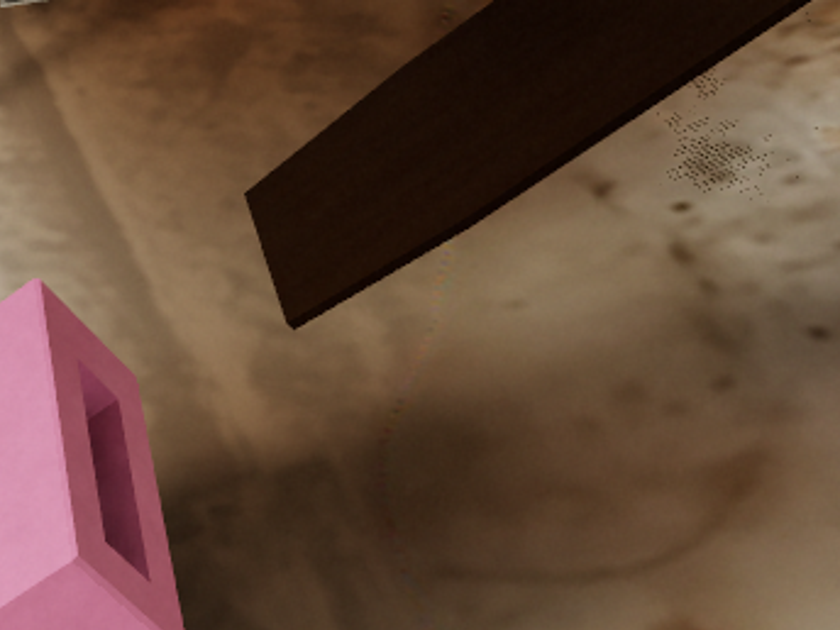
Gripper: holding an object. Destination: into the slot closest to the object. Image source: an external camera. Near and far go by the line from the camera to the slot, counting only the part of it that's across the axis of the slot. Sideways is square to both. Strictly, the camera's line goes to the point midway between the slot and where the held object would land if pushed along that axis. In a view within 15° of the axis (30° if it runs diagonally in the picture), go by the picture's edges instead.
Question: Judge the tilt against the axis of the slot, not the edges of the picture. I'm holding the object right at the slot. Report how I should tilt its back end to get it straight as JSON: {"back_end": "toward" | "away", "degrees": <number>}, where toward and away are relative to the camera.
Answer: {"back_end": "away", "degrees": 3}
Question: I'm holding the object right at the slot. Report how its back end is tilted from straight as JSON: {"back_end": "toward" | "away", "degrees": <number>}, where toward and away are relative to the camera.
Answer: {"back_end": "toward", "degrees": 3}
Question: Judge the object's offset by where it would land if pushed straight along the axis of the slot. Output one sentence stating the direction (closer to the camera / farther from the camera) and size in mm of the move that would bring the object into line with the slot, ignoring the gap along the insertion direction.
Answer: Move it 18 mm closer to the camera.
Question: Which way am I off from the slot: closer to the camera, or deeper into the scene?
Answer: Deeper into the scene.
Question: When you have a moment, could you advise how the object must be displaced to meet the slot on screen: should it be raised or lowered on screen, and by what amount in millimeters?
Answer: Lowered, 8 mm
